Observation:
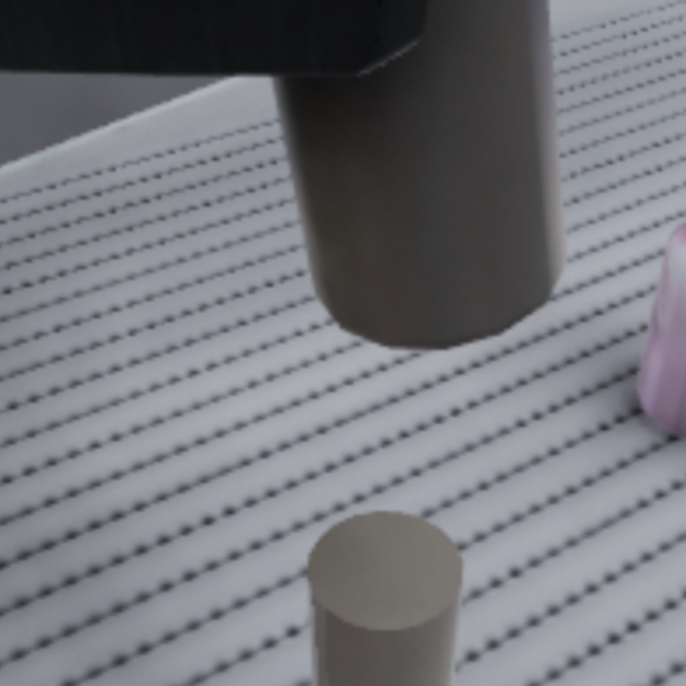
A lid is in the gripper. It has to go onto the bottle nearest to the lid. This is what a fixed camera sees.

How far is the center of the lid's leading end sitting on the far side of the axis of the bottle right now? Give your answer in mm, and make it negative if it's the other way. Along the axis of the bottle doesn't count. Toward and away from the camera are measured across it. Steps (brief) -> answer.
Bottom at (441,277), bottle at (385,567)
Gap along the axis ≈ 25.1 mm
Pushed straight on, it lands at (425,550)
Its miss has a component of 19.0 px to the far side
Scale that way ≈ 9.9 px/mm
Offset = 19.0 / 9.9 = 1.9 mm
Answer: +1.9
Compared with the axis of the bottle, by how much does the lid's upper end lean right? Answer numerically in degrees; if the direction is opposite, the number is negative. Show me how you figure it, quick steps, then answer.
Bottom at (441,277)
10 mm back along its center line: (420,132)
If it were straight, that would be at (449,127)
The difference has a component of 28.9 px left
At about 17.92 px/mm, that's 28.9 / 17.92 = 1.6 mm
Its upper end leans asin(1.6 / 10) = 9° that way, so its bottom points right
Answer: -9
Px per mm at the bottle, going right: 13.2
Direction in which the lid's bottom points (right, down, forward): [0.17, 0.73, 0.66]
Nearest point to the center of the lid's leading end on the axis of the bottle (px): (392,293)
